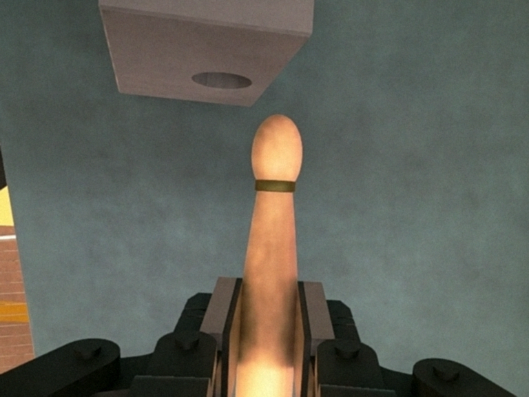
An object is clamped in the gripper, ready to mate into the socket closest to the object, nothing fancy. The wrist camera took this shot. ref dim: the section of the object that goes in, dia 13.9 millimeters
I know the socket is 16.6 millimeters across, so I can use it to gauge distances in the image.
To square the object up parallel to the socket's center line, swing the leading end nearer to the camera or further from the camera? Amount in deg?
4 degrees further
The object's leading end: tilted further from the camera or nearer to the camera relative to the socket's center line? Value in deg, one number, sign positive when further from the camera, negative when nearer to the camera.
-4
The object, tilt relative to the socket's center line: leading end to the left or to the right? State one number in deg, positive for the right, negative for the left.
0
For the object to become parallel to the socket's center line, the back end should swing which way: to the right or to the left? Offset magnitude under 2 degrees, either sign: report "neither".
neither
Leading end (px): (279, 115)
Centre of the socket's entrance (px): (221, 80)
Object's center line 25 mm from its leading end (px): (274, 206)
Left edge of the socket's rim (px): (191, 78)
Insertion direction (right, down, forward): [0.06, -1.00, 0.06]
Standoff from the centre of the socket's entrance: 8.4 mm
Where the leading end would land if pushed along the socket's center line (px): (280, 84)
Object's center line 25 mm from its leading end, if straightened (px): (273, 206)
